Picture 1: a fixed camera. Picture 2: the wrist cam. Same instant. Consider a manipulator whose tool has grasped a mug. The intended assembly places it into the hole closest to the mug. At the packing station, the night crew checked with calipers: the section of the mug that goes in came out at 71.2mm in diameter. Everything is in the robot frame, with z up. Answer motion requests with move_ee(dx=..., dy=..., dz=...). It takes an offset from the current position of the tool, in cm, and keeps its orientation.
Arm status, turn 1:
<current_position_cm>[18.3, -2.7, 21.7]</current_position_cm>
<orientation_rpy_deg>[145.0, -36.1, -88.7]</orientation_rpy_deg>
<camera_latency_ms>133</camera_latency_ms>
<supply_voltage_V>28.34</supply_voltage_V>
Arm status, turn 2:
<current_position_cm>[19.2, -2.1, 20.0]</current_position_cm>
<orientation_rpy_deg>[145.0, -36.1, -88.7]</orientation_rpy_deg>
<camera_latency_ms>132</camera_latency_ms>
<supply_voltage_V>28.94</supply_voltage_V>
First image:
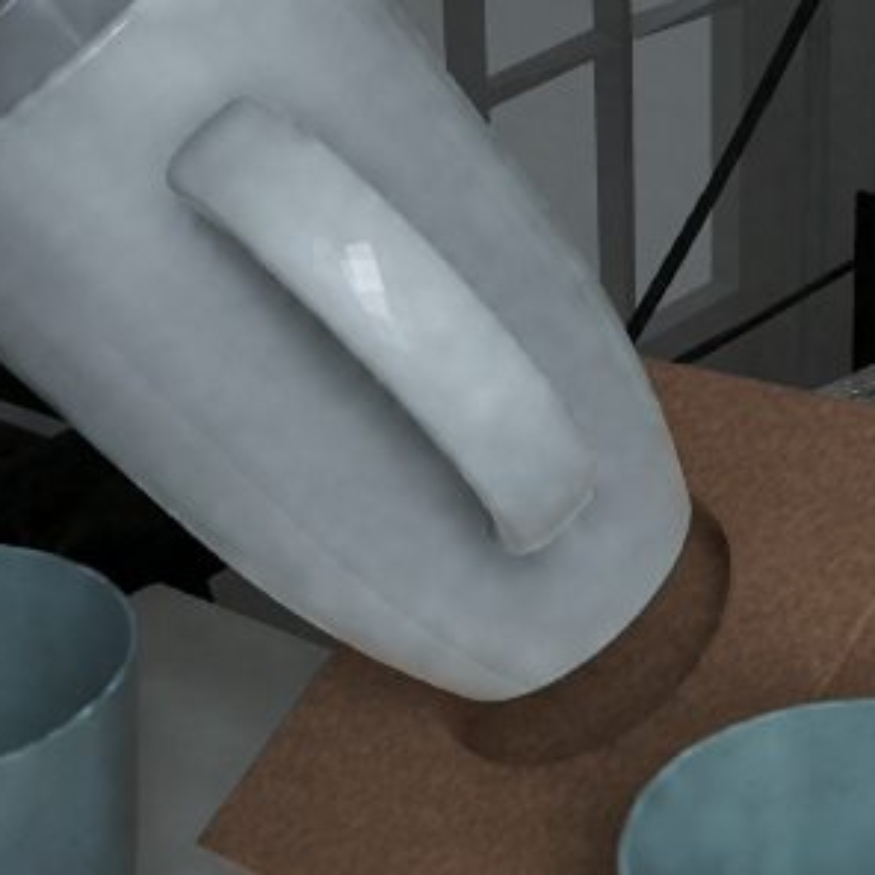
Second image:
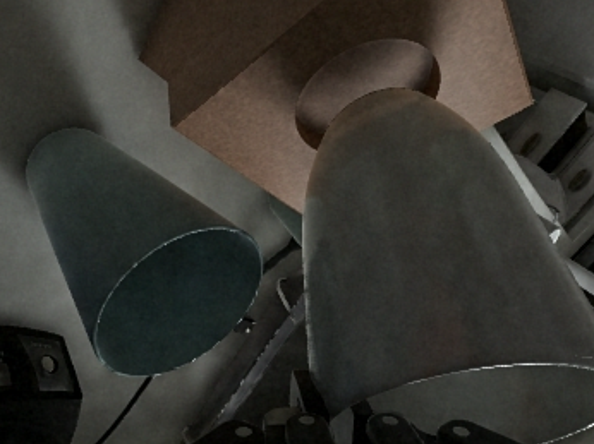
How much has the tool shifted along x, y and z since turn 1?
[0.9, 0.6, -1.7]
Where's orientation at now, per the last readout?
[145.0, -36.1, -88.7]
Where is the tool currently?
[19.2, -2.1, 20.0]
